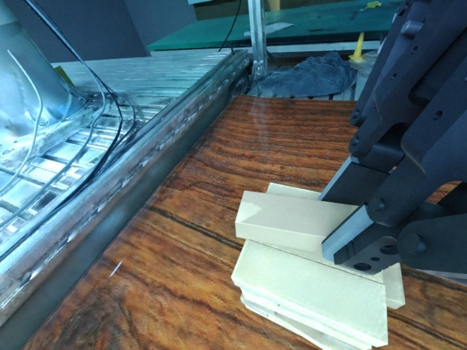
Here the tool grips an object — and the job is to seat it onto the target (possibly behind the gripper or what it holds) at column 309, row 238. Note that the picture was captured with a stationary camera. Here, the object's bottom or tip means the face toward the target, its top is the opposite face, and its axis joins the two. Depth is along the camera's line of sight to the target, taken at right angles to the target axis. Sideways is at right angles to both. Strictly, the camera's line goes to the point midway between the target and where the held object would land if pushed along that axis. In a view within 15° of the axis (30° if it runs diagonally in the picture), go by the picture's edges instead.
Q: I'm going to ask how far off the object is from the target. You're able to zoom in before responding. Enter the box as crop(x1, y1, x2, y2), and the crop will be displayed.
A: crop(170, 80, 440, 350)
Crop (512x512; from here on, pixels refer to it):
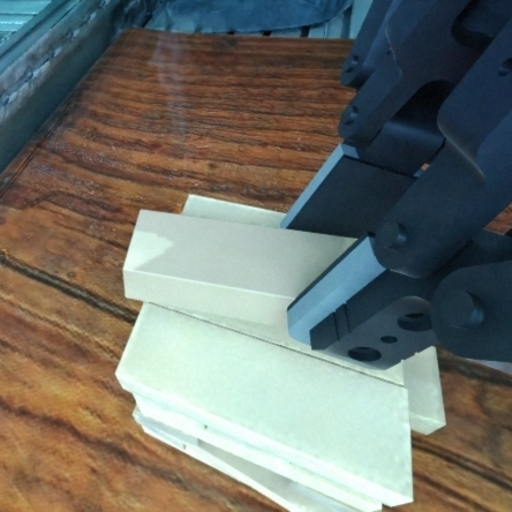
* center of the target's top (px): (263, 300)
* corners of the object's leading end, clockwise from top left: (141, 238), (374, 273), (396, 349), (125, 298)
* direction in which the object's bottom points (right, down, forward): [0.06, 0.76, 0.65]
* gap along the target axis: 6.4 mm
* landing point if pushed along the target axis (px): (248, 295)
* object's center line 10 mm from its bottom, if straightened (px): (252, 269)
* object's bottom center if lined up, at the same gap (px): (265, 290)
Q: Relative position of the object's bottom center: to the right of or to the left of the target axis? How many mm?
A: left, 4.6 mm
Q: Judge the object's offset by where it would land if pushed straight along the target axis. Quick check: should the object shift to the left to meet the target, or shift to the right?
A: It should shift to the right.
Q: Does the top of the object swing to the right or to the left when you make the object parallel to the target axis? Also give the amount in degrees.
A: left, 3.8°
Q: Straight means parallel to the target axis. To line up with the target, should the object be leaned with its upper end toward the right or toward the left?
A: Its upper end should be leaned toward the left.
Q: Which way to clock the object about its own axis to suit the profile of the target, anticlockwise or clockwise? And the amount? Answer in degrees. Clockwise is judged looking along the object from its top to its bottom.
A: clockwise, 10.2°
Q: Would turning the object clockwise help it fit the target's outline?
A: Yes.
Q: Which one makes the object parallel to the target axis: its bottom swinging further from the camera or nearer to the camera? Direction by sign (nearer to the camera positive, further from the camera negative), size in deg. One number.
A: -7.1
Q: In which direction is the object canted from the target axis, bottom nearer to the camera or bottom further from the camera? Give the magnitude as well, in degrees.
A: nearer, 7.1°
